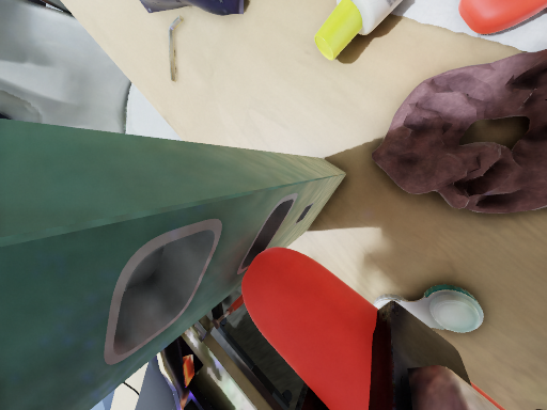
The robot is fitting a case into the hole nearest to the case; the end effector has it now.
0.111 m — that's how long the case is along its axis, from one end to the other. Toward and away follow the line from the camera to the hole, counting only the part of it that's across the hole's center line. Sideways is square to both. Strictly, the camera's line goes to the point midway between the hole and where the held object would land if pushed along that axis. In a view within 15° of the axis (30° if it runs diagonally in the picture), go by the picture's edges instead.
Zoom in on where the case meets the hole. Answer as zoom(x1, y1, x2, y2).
zoom(150, 140, 420, 410)
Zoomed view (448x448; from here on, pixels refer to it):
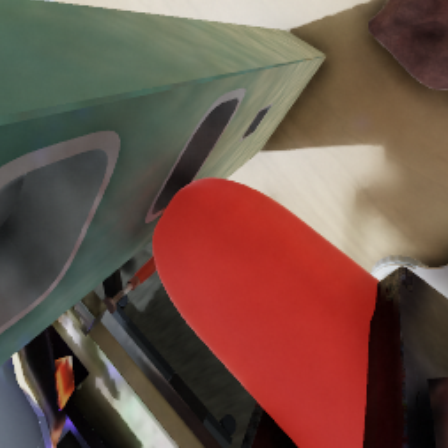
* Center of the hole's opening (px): [194, 158]
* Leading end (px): [170, 206]
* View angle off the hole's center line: 75.8 degrees
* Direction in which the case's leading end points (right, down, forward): [-0.76, -0.58, 0.30]
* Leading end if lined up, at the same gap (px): [201, 164]
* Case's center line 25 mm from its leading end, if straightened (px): [244, 277]
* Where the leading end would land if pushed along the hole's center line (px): [164, 200]

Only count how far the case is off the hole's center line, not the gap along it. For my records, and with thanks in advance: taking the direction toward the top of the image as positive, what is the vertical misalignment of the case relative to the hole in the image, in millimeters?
-13.3 mm

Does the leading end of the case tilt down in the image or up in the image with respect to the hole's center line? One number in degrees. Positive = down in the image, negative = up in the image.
0.8

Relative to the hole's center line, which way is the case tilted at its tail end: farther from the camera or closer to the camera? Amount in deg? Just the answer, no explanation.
0.6 degrees farther
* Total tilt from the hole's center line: 1.0 degrees
